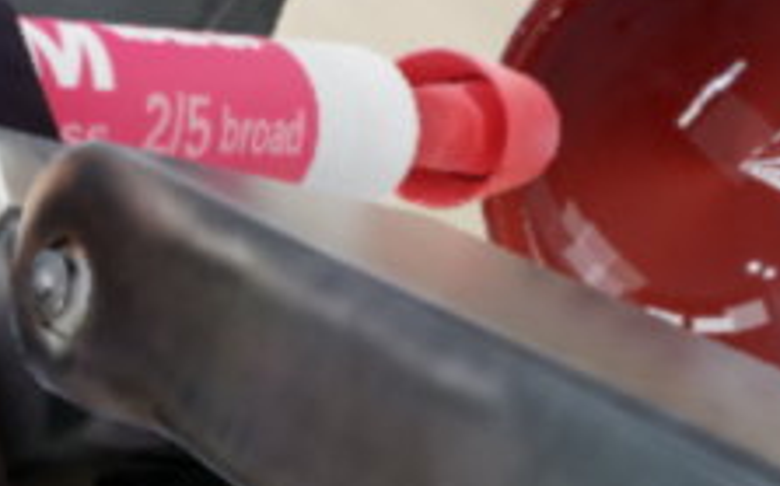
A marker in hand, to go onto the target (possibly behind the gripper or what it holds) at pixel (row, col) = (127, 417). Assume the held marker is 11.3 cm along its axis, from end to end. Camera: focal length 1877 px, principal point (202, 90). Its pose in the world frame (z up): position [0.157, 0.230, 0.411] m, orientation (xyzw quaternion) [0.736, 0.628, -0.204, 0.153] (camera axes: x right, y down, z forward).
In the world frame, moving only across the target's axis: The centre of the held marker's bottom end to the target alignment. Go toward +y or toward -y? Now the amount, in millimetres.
3.4 mm +y
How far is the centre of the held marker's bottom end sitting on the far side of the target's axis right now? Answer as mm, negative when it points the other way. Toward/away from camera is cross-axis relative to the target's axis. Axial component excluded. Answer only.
3.4
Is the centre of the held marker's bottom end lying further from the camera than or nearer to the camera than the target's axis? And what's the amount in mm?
3.4 mm further
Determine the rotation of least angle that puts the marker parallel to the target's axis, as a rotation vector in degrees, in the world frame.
[-12, 3, 0]
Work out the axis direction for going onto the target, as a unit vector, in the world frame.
[0.00, 0.00, -1.00]
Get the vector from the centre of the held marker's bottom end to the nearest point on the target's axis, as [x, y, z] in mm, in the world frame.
[0.3, 3.4, 0.0]
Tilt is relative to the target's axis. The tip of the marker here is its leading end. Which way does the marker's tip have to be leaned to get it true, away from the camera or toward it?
Away
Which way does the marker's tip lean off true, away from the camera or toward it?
Toward
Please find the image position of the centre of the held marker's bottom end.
(352, 128)
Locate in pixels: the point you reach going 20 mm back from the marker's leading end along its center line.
(234, 123)
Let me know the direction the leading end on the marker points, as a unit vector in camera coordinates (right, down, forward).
[0.66, 0.04, 0.75]
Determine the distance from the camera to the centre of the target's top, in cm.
21.5 cm
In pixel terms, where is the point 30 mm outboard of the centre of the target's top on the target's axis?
(299, 123)
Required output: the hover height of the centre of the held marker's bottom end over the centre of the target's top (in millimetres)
10.1
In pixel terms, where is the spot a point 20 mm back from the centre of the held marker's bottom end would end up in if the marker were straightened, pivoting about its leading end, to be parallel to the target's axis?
(268, 125)
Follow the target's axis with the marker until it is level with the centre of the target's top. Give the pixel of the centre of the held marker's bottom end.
(390, 129)
